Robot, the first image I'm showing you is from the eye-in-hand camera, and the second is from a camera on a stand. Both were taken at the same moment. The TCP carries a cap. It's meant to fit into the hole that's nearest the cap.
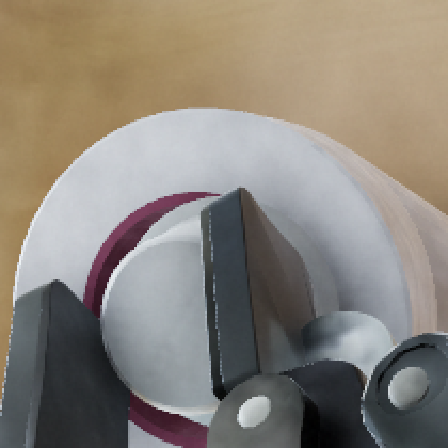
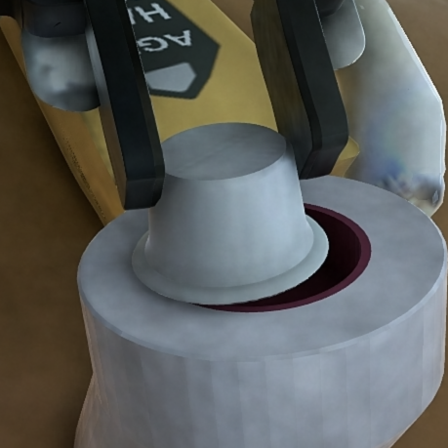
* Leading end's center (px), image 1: (226, 311)
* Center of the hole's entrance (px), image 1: (197, 319)
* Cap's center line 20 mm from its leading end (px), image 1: (185, 322)
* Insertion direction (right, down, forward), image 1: [0.39, 0.07, 0.92]
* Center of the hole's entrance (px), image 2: (259, 251)
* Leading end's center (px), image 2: (229, 252)
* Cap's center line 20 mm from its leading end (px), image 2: (220, 161)
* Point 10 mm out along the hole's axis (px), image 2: (256, 207)
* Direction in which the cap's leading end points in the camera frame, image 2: [0.11, 0.84, 0.53]
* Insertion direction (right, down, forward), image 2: [0.10, 0.84, 0.53]
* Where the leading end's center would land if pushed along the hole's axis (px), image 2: (230, 255)
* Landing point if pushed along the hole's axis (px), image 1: (228, 310)

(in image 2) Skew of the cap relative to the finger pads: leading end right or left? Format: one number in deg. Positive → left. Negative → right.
-1
